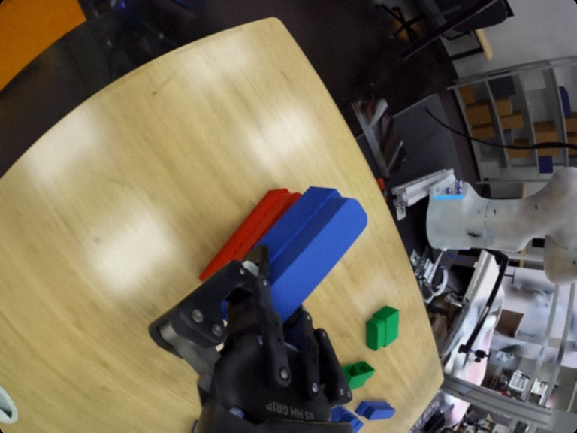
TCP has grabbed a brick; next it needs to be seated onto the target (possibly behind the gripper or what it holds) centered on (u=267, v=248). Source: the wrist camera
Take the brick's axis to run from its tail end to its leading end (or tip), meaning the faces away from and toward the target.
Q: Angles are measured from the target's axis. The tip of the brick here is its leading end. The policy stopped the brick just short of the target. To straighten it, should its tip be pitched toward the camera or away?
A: Its tip should be pitched toward the camera.
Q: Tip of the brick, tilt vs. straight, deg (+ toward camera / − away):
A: -2.8°
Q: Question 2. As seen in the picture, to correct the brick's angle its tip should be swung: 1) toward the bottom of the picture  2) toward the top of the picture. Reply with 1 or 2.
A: 1
